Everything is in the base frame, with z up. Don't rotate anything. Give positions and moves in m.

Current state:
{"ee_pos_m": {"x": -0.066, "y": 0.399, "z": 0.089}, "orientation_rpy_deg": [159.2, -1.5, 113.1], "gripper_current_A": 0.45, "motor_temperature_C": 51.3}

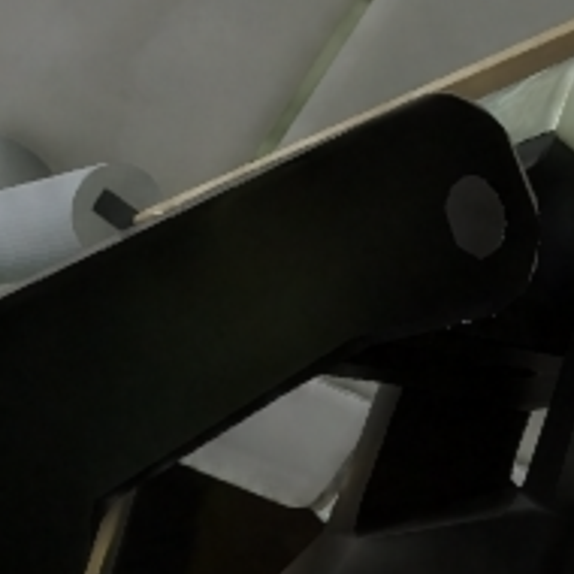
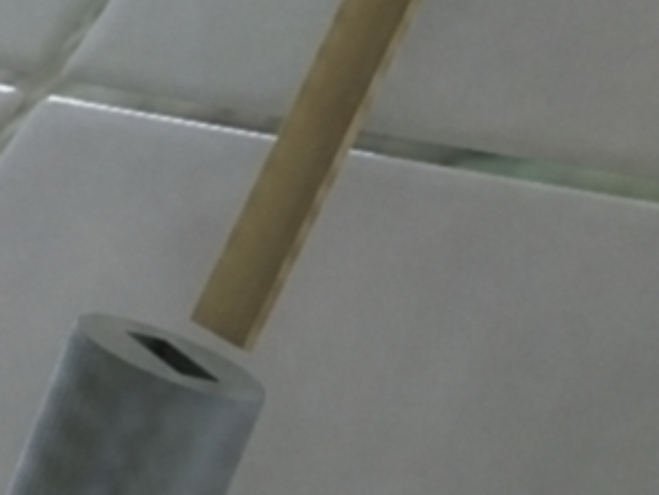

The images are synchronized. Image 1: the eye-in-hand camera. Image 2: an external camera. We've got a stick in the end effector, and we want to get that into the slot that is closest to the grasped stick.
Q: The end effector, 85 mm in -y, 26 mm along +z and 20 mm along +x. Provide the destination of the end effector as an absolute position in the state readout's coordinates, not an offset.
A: {"x": -0.046, "y": 0.314, "z": 0.115}
